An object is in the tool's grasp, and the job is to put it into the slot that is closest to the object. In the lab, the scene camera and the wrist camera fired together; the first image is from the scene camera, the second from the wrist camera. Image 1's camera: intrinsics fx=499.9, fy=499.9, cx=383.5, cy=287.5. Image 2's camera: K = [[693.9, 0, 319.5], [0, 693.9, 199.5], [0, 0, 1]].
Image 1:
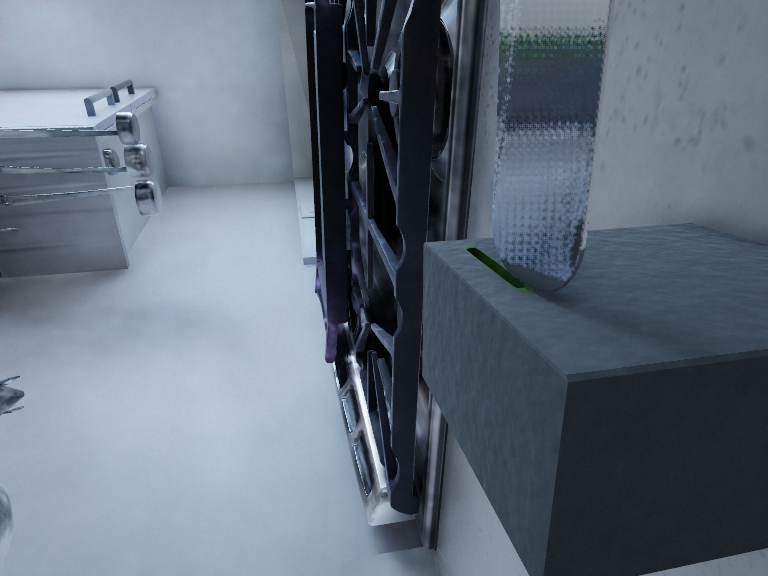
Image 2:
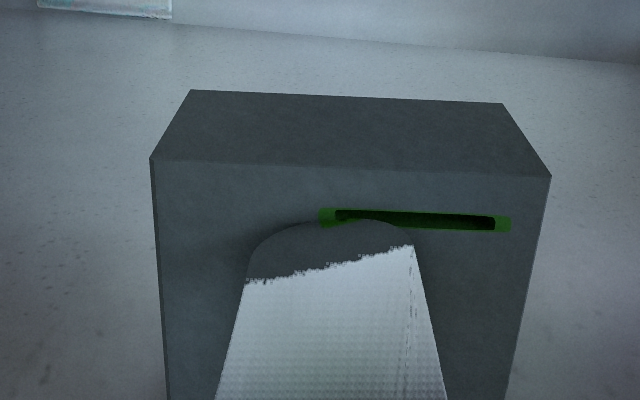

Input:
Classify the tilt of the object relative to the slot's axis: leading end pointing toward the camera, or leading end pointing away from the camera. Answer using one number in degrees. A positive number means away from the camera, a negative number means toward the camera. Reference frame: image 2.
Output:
1
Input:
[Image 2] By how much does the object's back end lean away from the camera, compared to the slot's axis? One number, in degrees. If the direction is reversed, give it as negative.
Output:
-1
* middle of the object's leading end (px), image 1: (528, 285)
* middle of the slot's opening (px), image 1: (493, 265)
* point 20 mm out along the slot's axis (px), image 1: (498, 177)
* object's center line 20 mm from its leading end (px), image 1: (535, 186)
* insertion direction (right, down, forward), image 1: [0.02, 0.94, 0.35]
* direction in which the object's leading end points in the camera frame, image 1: [0.04, 0.93, 0.36]
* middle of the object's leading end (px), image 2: (332, 222)
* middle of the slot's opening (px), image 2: (414, 220)
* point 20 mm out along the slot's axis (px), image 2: (428, 278)
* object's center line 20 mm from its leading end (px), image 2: (331, 278)
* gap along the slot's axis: 0.6 mm
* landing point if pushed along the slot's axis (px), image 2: (332, 220)
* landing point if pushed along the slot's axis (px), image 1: (527, 287)
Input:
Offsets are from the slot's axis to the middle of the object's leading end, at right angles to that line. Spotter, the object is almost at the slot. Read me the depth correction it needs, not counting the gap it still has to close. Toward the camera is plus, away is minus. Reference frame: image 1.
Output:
-13.5 mm
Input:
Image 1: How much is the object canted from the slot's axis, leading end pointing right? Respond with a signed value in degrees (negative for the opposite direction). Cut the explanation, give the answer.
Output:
1
